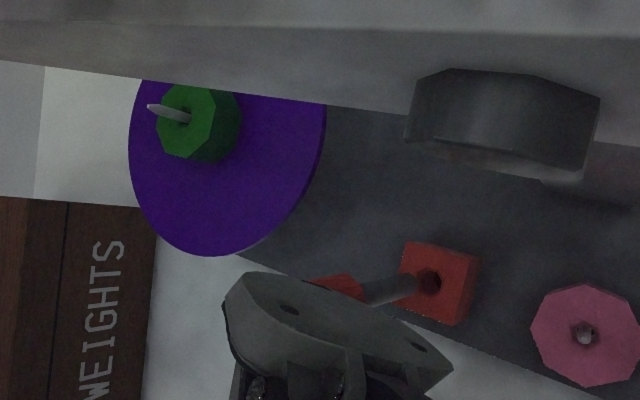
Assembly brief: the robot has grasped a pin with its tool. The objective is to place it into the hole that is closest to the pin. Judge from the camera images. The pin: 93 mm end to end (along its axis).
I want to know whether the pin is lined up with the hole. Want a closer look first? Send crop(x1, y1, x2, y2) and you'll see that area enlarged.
crop(370, 220, 490, 340)
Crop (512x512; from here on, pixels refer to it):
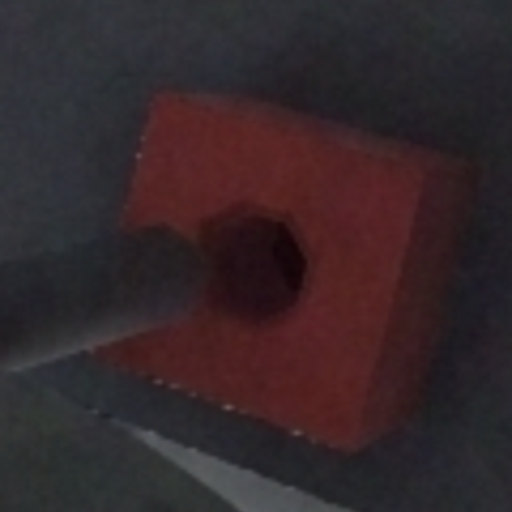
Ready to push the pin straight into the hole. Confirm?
Not yet. Swing the pin's back end 12° closer to the camera, pivoting on its leading end. Move the pin 1.6 mm down in the image and 2.1 mm closer to the camera. Then slide it straight in.
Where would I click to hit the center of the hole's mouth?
(250,267)
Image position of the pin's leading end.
(180,267)
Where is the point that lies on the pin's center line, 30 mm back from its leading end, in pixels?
(16,312)
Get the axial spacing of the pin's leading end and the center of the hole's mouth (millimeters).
16.4 mm
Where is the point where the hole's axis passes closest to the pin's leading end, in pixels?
(202,278)
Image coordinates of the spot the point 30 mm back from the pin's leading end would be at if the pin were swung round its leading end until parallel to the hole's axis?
(71,290)
